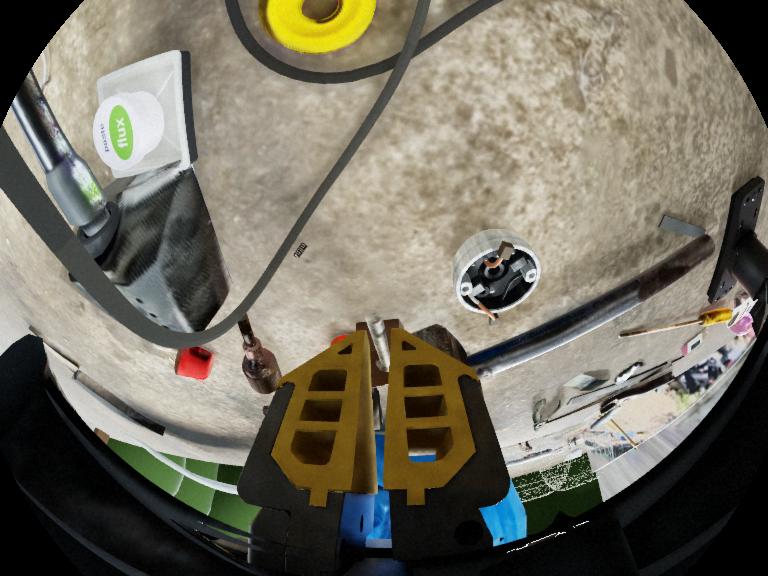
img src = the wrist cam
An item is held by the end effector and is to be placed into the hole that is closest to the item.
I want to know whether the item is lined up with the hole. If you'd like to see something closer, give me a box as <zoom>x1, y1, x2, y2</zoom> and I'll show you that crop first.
<zoom>340, 320, 440, 420</zoom>
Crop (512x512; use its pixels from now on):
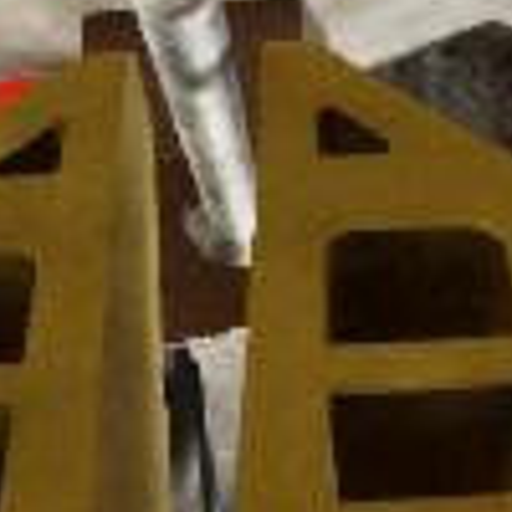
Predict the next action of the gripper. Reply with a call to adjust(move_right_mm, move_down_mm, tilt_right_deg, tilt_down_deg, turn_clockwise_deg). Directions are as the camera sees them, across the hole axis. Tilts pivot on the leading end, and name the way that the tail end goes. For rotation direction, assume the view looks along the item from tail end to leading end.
adjust(-0.6, -2.0, 3, 11, 0)
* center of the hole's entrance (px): (237, 222)
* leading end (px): (241, 230)
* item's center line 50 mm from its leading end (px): (195, 63)
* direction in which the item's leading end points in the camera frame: [0.07, 0.48, 0.88]
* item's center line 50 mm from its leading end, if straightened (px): (238, 205)
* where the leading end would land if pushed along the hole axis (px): (242, 239)
